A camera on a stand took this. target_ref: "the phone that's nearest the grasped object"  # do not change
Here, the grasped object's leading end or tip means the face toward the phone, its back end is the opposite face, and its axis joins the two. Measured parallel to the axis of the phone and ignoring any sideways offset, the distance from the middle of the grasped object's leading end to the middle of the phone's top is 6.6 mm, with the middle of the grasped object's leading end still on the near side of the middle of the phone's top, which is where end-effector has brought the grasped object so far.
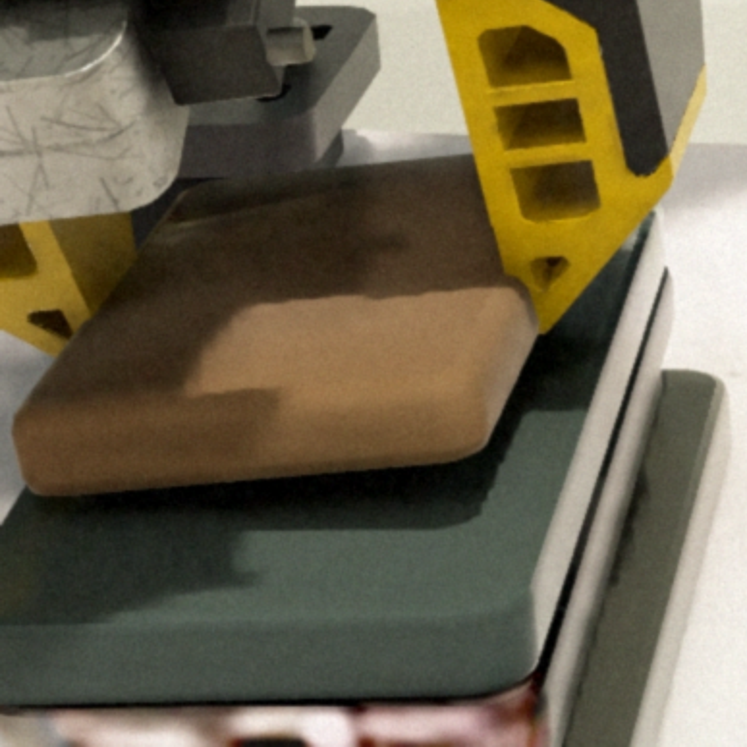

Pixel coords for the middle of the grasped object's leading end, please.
(328, 350)
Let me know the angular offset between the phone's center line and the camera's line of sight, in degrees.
68.1
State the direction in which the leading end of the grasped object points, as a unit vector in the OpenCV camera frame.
[0.16, 0.94, 0.29]
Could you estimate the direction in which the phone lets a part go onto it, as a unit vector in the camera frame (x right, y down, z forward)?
[0.07, 0.94, 0.32]
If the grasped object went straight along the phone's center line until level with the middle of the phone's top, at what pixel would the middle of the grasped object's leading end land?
(333, 394)
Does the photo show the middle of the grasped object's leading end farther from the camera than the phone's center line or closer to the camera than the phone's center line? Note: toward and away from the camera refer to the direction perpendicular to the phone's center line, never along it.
Closer
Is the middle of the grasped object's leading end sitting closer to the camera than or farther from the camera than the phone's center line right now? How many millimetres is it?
6.0 mm closer
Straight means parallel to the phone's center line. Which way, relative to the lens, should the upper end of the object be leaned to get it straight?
Toward the lens
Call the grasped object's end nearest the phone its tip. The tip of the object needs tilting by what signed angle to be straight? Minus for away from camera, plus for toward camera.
-2.1°
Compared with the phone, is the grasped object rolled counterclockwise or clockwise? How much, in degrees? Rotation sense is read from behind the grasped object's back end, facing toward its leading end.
1.4° clockwise
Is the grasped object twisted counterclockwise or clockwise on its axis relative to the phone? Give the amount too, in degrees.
1.4° clockwise
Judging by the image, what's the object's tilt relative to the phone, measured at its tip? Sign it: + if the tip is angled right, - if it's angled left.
4.9°
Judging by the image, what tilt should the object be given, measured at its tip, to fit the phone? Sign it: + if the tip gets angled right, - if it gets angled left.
-4.9°
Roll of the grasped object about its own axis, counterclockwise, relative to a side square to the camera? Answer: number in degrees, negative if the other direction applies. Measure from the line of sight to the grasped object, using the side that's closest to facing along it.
-16.5
